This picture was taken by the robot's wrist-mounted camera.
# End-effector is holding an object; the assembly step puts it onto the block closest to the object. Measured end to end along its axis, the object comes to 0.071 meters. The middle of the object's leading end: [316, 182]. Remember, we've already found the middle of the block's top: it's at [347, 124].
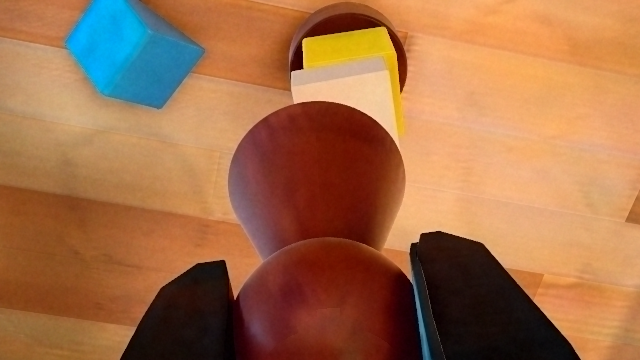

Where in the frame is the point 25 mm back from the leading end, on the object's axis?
[321, 239]
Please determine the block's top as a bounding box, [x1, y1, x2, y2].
[290, 69, 402, 175]
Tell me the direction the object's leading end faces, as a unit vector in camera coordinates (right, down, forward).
[-0.04, -0.44, 0.89]
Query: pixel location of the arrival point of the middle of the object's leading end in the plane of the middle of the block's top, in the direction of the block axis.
[311, 96]
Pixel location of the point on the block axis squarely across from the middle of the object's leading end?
[363, 215]
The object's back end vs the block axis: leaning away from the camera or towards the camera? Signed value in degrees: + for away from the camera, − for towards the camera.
-1
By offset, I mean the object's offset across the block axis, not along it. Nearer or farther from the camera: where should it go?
farther
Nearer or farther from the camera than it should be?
nearer
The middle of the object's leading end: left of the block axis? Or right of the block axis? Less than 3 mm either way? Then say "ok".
Left
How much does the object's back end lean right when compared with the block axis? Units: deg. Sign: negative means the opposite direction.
+1
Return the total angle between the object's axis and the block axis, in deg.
1
